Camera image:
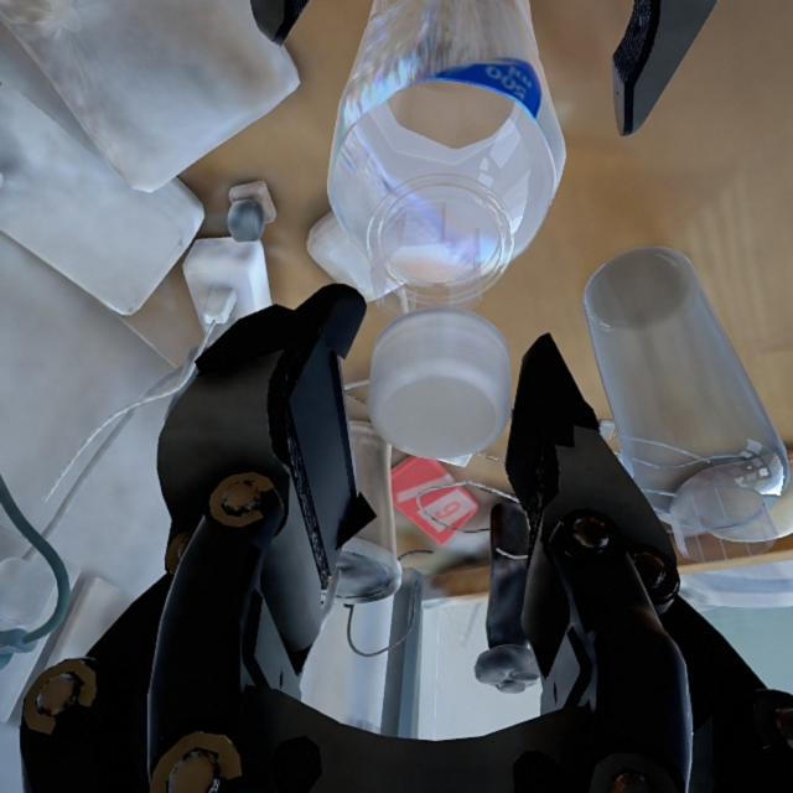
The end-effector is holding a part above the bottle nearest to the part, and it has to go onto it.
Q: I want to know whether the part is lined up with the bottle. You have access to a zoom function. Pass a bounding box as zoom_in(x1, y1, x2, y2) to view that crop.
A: zoom_in(330, 180, 600, 450)
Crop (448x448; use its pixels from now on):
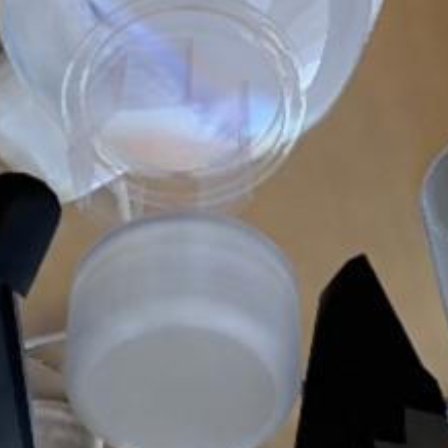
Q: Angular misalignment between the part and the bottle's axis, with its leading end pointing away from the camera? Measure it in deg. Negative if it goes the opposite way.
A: +1
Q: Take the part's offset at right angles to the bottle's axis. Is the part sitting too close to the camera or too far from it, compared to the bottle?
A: Too far
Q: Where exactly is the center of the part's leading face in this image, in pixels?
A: (183, 298)
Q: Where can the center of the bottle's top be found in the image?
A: (160, 177)
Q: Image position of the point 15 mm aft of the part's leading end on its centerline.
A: (181, 381)
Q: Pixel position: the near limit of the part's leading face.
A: (189, 207)
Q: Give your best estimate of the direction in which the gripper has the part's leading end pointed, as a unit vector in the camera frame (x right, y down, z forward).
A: [0.07, -0.72, 0.69]
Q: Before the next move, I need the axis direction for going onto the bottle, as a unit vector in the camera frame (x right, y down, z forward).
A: [0.07, -0.73, 0.68]
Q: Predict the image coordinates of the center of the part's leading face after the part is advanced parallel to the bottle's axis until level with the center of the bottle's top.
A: (184, 264)
